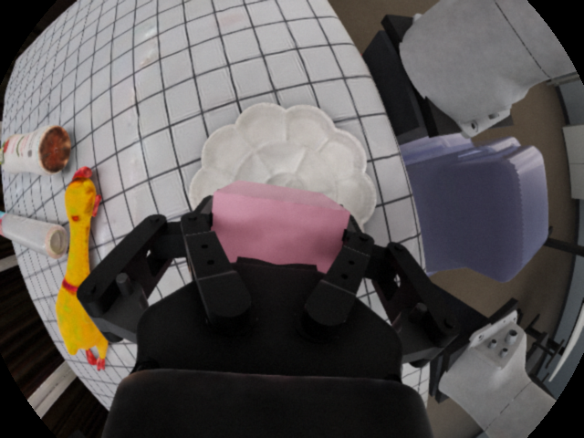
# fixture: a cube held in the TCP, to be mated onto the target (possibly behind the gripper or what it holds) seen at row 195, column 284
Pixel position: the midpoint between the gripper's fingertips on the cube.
(278,209)

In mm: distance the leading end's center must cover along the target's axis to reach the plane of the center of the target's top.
Unclear when looking along the axis: probably 14 to 35 mm. A look from the side would help.

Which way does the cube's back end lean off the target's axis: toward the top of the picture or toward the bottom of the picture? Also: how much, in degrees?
7 deg down

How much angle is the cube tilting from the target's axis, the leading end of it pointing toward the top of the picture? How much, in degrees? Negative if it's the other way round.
7

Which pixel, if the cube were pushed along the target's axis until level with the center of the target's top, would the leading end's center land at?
(274,224)

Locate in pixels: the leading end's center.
(274,227)

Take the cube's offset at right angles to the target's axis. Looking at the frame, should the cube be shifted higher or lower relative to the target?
Higher

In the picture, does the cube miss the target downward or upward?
It misses downward in the picture.

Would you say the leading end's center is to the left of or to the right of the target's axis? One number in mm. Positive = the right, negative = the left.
-9.3

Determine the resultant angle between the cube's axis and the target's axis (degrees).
7
